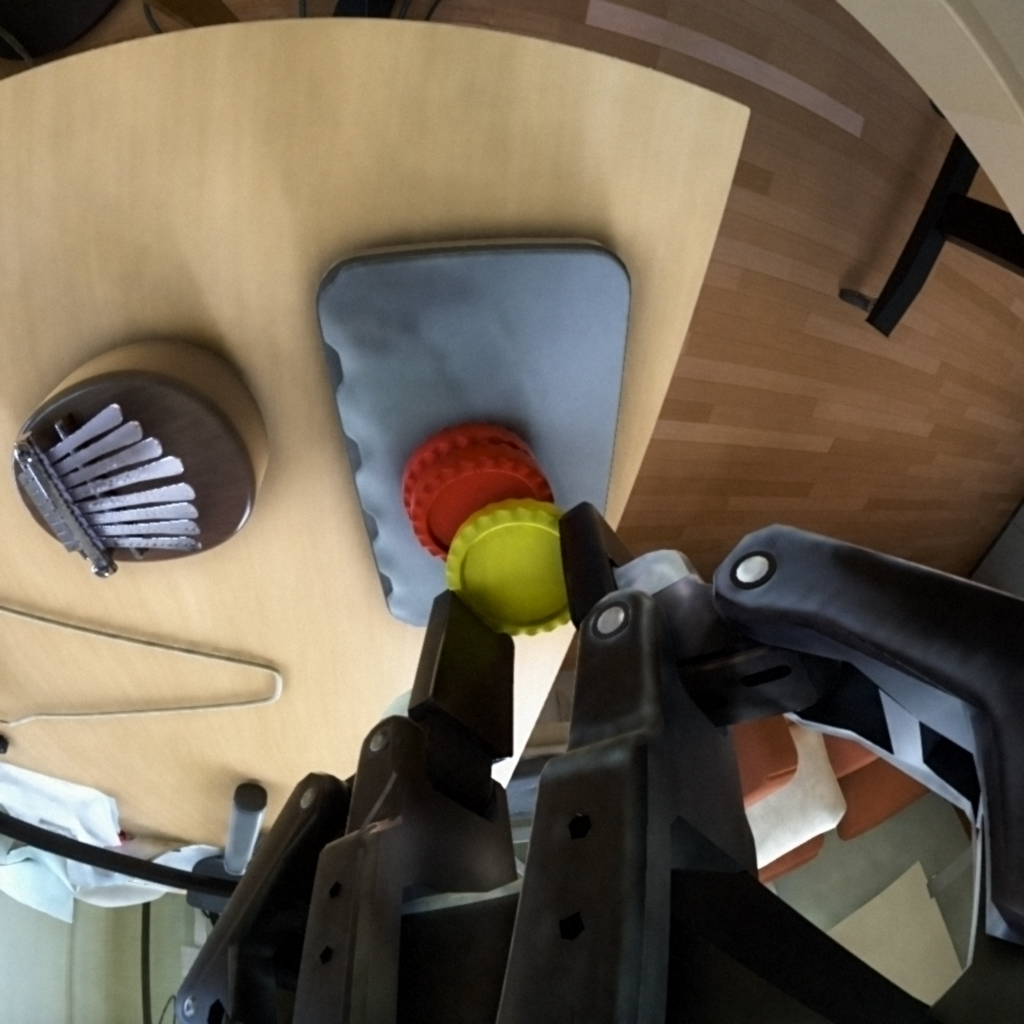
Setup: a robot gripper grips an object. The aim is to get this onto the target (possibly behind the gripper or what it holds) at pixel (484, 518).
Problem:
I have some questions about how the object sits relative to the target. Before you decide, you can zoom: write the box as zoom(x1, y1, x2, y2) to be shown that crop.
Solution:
zoom(310, 350, 690, 730)
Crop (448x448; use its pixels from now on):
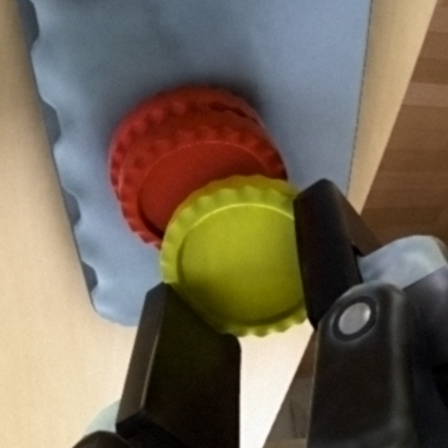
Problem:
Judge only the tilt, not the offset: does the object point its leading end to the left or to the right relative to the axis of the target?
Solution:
Right
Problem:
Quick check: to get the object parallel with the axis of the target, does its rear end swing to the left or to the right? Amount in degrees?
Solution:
Right, 10°
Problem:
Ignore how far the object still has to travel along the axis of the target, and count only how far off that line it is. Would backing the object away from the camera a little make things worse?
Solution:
Yes
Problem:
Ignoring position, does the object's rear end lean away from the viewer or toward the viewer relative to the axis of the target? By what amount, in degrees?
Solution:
Toward, 18°
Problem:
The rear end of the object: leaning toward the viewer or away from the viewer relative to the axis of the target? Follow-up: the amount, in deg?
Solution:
Toward, 18°
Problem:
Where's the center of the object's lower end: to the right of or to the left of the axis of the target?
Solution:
Right
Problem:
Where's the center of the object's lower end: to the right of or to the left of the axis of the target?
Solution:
Right
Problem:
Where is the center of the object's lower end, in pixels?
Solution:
(249, 251)
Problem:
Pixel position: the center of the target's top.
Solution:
(205, 198)
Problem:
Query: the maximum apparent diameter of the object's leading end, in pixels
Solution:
170 px
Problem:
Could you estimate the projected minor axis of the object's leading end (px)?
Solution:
146 px
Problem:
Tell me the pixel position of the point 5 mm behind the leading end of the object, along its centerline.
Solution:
(248, 266)
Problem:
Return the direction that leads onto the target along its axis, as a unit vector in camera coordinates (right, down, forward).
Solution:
[-0.18, -0.65, 0.74]
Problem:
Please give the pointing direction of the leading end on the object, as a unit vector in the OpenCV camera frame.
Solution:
[0.04, -0.42, 0.90]
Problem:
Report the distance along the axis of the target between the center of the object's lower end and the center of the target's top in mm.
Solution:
8.2 mm
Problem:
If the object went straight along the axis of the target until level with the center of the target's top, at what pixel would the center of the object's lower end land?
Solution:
(241, 221)
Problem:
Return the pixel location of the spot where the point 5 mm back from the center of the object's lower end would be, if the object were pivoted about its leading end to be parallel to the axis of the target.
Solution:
(255, 271)
